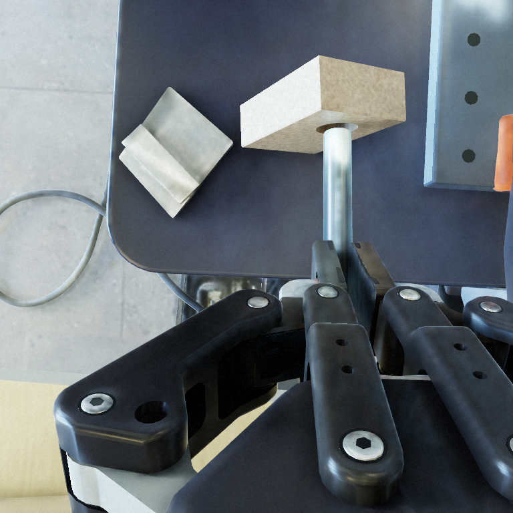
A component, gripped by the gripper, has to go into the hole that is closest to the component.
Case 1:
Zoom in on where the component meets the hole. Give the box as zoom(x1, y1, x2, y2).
zoom(260, 70, 430, 240)
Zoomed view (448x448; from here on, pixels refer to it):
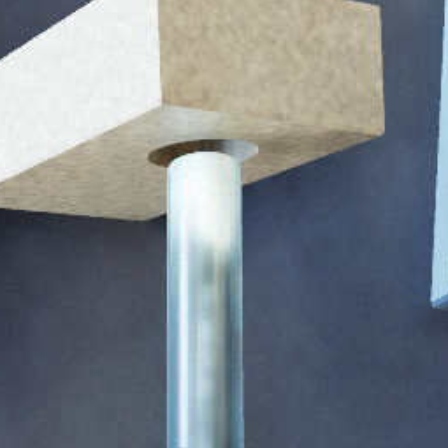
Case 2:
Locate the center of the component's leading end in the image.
(204, 165)
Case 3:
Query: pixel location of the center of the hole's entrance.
(202, 154)
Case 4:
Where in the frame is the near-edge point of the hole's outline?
(202, 139)
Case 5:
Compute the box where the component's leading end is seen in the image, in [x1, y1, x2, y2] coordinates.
[168, 150, 240, 180]
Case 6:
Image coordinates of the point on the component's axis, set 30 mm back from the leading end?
(204, 376)
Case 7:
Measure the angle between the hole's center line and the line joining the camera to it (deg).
75°
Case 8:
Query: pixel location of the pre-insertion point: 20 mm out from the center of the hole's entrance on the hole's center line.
(208, 294)
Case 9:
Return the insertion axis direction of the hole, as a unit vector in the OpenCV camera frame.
[-0.04, -1.00, 0.02]
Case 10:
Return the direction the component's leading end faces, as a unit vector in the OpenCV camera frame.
[0.03, -0.98, 0.19]
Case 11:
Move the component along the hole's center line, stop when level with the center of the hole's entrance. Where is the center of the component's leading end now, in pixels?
(203, 144)
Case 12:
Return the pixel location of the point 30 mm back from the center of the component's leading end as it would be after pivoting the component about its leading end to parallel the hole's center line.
(212, 383)
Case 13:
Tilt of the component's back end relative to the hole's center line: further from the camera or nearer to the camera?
Nearer
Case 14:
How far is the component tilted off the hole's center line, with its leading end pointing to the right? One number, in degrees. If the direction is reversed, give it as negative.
2
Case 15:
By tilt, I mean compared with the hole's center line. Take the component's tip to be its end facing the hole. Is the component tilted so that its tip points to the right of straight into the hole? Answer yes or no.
yes
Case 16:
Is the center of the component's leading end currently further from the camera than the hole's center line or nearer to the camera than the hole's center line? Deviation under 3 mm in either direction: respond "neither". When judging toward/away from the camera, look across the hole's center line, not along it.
Nearer
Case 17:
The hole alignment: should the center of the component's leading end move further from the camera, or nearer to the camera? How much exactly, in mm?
Further, 5.3 mm
